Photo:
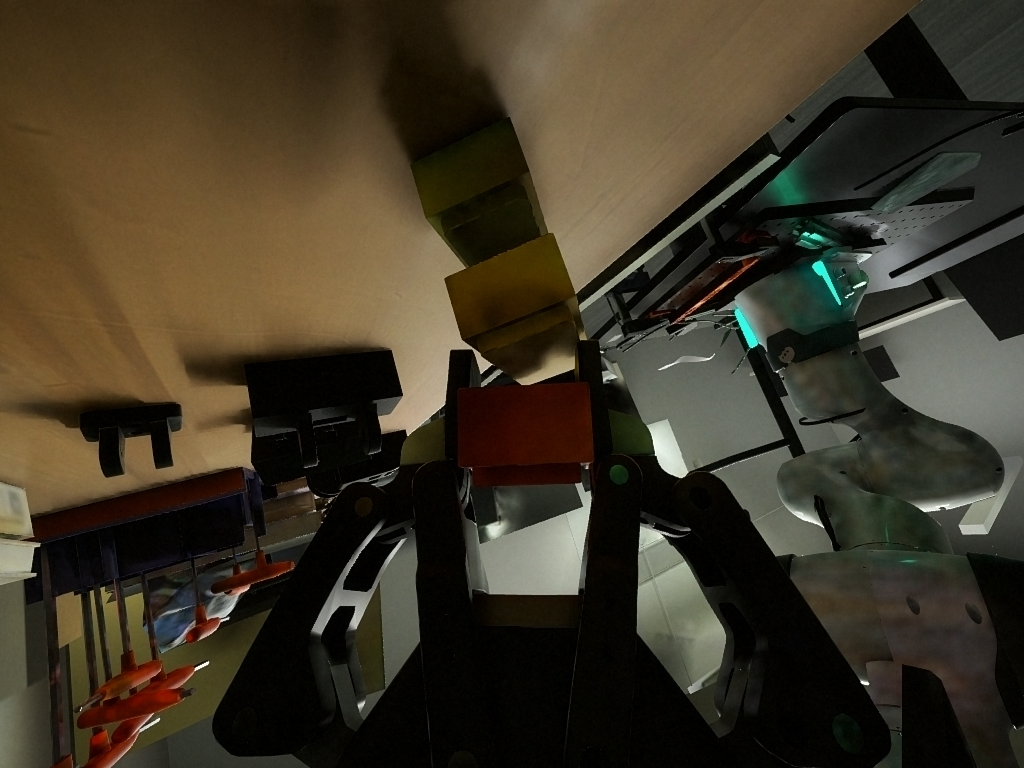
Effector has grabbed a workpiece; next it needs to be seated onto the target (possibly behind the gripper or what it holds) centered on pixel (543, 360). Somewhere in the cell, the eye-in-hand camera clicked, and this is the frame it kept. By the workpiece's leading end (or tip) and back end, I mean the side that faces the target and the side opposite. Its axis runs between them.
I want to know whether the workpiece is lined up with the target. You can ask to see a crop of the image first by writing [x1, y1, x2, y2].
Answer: [330, 270, 610, 550]
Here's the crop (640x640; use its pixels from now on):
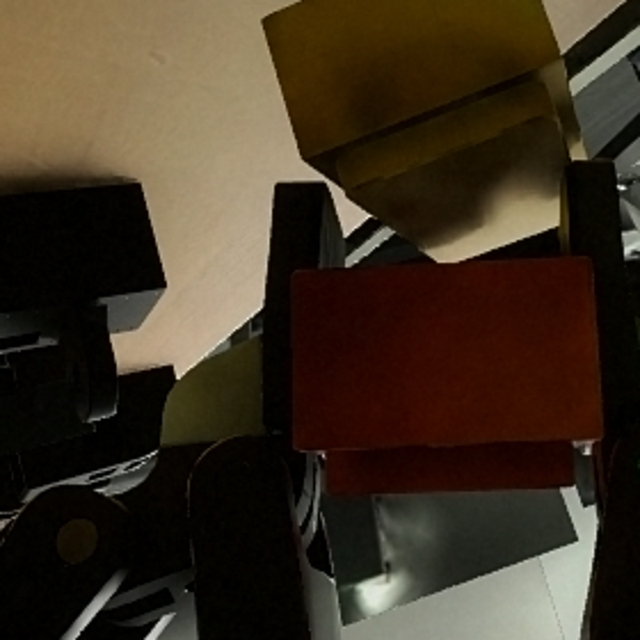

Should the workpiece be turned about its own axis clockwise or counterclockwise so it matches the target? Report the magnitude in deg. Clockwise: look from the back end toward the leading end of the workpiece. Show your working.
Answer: Across its leading end, its midline runs from (334, 317) to (565, 307)
Matched to the target, that would run from (339, 320) to (565, 303)
So it's rolled about 11° clockwise
Answer: 11 degrees counterclockwise

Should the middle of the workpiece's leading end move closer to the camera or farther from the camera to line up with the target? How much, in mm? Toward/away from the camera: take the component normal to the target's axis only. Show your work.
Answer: Leading end at (449, 312), target at (487, 207)
Gap along the axis ≈ 13.2 mm
Pushed straight on, it lands at (420, 224)
Its miss has a component of 4.7 px closer to the camera
Scale that way ≈ 1.76 px/mm
Offset = 4.7 / 1.76 = 2.7 mm
Answer: 2.7 mm farther

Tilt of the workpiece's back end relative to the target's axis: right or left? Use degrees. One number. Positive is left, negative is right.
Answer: 15

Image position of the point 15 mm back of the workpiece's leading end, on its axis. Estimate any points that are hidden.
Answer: (453, 422)

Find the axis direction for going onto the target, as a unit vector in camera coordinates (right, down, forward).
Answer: [-0.30, -0.93, 0.22]

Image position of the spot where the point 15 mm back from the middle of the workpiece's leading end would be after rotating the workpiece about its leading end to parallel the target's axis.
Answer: (483, 416)
